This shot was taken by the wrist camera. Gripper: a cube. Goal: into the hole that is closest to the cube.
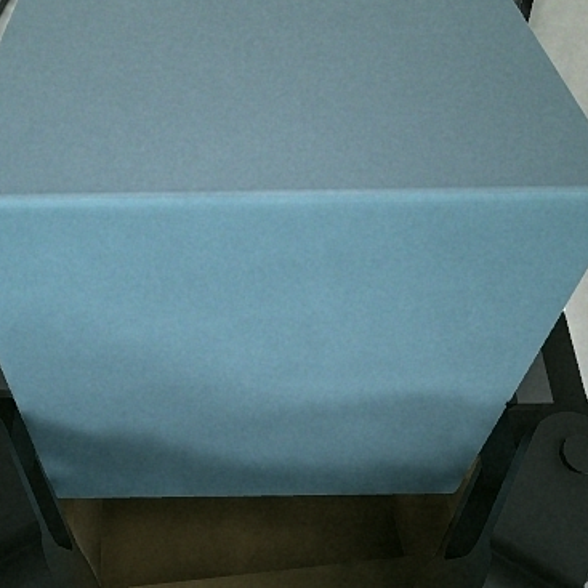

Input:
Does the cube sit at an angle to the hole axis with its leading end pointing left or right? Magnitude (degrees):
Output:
Right, 0.7°
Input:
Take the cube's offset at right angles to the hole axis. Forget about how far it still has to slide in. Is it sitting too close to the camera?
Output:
No
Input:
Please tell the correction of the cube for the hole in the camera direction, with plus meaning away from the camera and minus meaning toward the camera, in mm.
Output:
-3 mm
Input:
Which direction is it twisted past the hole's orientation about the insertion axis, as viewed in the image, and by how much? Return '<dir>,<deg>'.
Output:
clockwise,5.6
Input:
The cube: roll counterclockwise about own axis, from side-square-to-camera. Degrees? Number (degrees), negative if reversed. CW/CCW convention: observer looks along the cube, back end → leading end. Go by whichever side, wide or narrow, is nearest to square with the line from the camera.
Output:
3.2
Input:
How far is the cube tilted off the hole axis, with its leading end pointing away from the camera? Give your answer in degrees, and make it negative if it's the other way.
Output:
-1.3
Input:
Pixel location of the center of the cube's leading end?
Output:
[249, 338]
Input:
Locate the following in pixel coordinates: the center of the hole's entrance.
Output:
[245, 399]
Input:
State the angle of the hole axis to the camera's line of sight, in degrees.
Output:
30.4°
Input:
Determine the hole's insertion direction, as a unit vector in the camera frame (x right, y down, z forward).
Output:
[0.01, 0.66, 0.75]
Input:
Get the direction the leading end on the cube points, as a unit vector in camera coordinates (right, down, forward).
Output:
[0.02, 0.68, 0.73]
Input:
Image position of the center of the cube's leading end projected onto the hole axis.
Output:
[248, 352]
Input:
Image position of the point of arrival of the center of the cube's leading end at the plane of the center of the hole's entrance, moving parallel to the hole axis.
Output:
[247, 385]
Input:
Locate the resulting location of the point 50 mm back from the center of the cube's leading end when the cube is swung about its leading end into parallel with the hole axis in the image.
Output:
[259, 151]
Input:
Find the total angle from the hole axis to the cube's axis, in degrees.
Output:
1.5°
